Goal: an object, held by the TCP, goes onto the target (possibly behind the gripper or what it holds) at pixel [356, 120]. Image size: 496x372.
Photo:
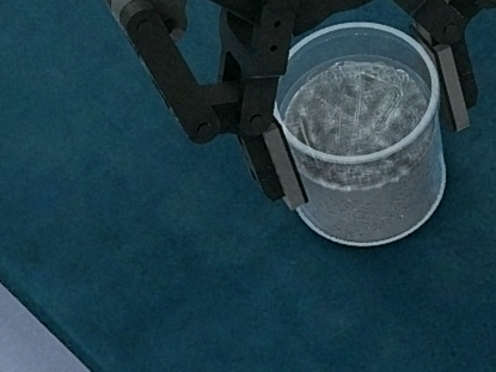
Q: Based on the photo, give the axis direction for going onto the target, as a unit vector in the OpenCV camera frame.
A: [0.10, 0.47, 0.88]
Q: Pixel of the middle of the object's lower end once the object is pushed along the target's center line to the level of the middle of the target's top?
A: (360, 125)
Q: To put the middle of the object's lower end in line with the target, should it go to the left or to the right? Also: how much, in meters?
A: Left, 0.001 m
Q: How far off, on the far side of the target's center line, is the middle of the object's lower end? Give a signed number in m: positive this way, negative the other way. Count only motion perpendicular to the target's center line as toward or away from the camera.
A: -0.003
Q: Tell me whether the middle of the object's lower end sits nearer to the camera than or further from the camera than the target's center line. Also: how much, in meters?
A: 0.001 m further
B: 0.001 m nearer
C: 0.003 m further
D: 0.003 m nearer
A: D
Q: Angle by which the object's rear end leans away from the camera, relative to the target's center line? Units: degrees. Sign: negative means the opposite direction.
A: 1
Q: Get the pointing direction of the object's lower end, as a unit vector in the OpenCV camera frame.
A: [0.09, 0.49, 0.87]
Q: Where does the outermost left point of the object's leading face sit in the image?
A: (272, 117)
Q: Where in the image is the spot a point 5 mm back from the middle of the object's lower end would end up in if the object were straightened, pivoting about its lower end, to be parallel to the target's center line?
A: (354, 94)
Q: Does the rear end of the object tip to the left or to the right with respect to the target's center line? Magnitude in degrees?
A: 0 deg
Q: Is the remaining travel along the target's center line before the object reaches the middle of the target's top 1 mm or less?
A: No
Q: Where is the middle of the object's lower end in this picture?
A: (355, 102)
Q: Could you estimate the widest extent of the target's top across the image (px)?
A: 163 px
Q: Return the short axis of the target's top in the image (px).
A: 135 px
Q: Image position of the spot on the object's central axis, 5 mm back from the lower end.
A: (354, 94)
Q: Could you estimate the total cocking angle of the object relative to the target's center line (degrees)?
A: 1 deg
